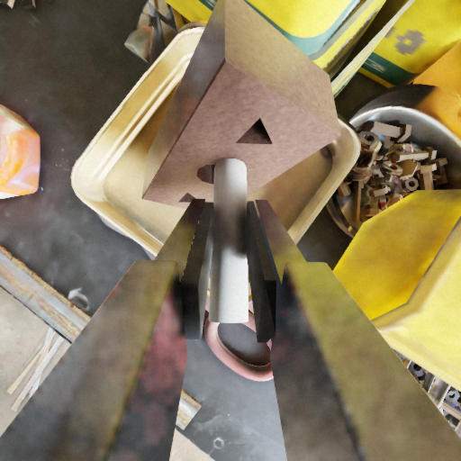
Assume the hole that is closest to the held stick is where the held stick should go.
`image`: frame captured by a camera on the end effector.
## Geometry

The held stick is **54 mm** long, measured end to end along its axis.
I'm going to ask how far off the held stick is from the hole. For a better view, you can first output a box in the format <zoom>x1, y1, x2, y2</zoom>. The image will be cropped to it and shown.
<zoom>140, 110, 350, 320</zoom>
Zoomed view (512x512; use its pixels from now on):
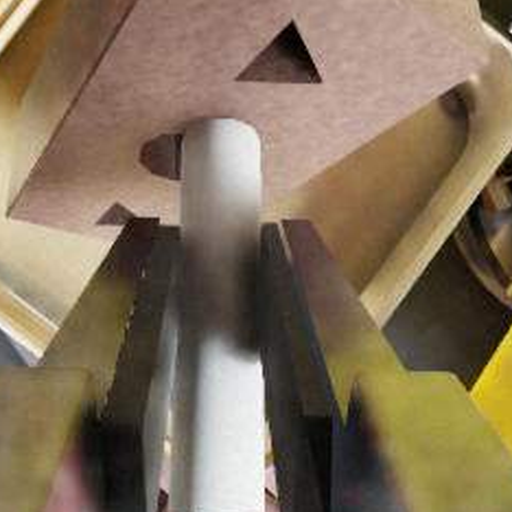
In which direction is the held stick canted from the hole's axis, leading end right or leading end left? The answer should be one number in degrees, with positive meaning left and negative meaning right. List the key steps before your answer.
Leading end at (220, 141)
50 mm back along its center line: (216, 478)
If it were straight, that would be at (223, 478)
The difference has a component of 7.3 px left
At about 7.72 px/mm, that's 7.3 / 7.72 = 0.9 mm
Its rear end leans asin(0.9 / 50) = 1° that way, so its leading end points right
=> -1
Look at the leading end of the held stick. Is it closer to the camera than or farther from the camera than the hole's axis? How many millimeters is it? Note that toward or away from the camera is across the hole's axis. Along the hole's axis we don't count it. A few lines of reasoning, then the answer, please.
Leading end at (220, 141), hole at (182, 158)
Gap along the axis ≈ 0.7 mm
Pushed straight in, it lands at (220, 137)
Its miss has a component of 21.6 px closer to the camera
Scale that way ≈ 3.48 px/mm
Offset = 21.6 / 3.48 = 6.2 mm
=> Closer, 6.2 mm
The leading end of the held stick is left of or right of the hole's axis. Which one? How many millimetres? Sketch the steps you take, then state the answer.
Leading end at (220, 141), hole at (182, 158)
Gap along the axis ≈ 0.7 mm
Pushed straight in, it lands at (220, 137)
Its miss has a component of 37.7 px right
Scale that way ≈ 6.13 px/mm
Offset = 37.7 / 6.13 = 6.2 mm
=> Right, 6.2 mm
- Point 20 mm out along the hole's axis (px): (181, 270)
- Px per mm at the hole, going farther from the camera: 3.3
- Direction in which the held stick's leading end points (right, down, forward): [0.01, -0.96, 0.29]
